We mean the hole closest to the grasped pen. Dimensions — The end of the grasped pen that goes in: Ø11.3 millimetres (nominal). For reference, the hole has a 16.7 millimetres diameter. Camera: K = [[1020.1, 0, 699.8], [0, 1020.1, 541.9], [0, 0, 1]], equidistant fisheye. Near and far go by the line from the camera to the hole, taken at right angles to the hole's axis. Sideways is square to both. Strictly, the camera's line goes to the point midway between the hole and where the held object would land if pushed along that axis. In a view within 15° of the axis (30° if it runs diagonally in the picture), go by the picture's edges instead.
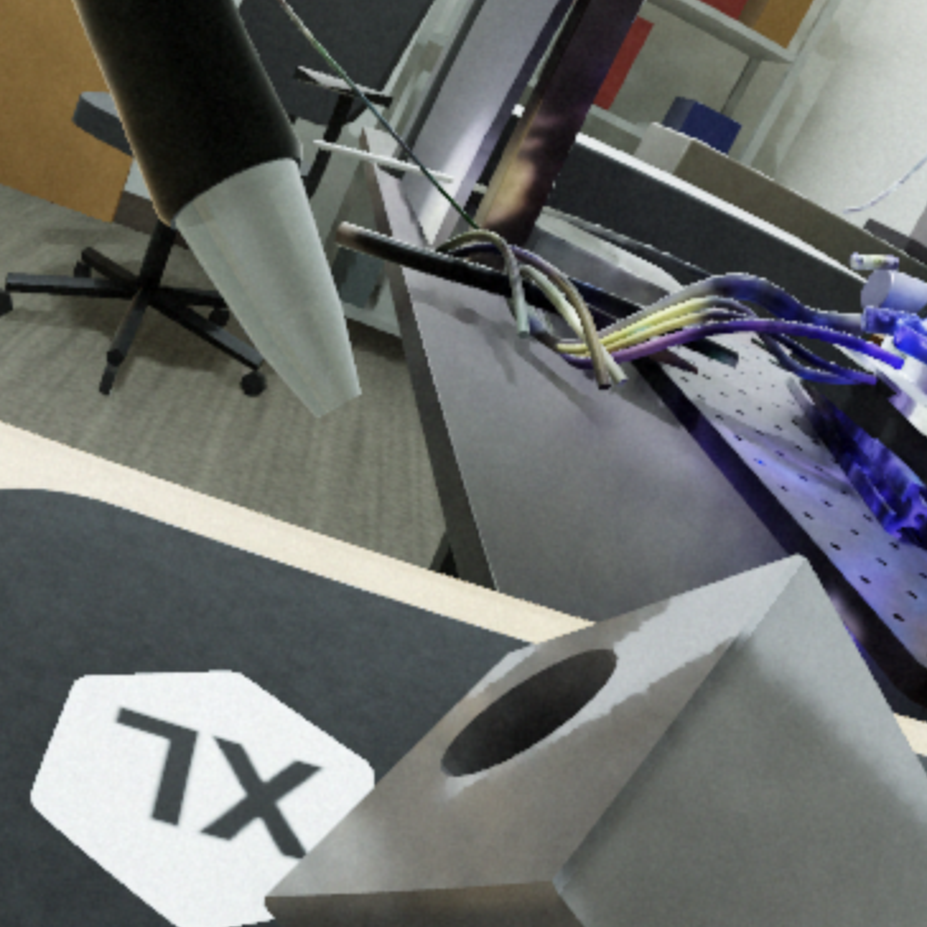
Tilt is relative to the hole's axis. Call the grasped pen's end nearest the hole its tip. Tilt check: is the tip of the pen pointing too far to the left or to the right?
left

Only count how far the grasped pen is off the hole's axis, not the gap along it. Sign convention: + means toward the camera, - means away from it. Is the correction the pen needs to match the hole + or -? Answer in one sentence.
The correction is -.

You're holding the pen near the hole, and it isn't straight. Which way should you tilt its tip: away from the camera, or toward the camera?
toward

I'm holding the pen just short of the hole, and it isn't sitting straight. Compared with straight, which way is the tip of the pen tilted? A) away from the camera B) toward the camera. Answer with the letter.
A

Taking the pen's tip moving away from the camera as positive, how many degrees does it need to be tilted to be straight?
-3°
